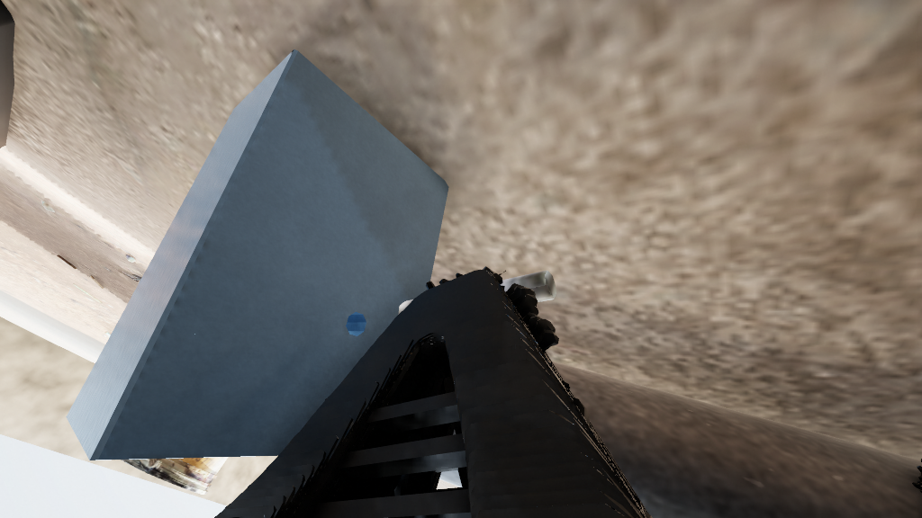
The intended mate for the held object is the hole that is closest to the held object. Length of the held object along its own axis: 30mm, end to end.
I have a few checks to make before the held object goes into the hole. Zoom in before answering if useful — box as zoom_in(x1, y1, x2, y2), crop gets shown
zoom_in(330, 280, 450, 400)
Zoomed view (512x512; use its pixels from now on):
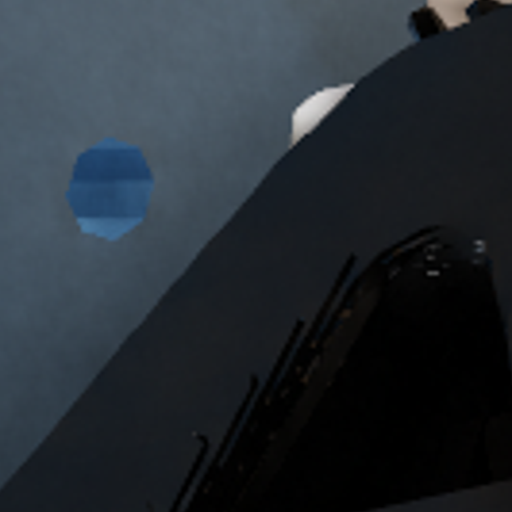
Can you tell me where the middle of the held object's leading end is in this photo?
(319, 142)
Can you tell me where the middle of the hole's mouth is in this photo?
(111, 188)
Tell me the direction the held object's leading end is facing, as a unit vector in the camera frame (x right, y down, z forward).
[-0.84, 0.23, 0.49]
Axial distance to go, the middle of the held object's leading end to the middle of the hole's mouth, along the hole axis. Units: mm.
16.8 mm
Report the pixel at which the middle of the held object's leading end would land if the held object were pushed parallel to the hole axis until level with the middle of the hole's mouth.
(101, 148)
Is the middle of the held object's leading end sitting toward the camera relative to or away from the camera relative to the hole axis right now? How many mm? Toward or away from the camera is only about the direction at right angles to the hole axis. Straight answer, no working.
toward, 0.7 mm
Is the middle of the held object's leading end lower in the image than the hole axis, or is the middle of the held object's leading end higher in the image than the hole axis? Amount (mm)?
higher, 2.1 mm
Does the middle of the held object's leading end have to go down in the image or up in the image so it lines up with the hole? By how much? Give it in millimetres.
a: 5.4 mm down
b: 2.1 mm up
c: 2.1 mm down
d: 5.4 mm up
c
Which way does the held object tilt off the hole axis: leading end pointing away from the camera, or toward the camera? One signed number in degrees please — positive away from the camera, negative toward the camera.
-6
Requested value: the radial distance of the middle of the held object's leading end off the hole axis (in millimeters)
2.2 mm
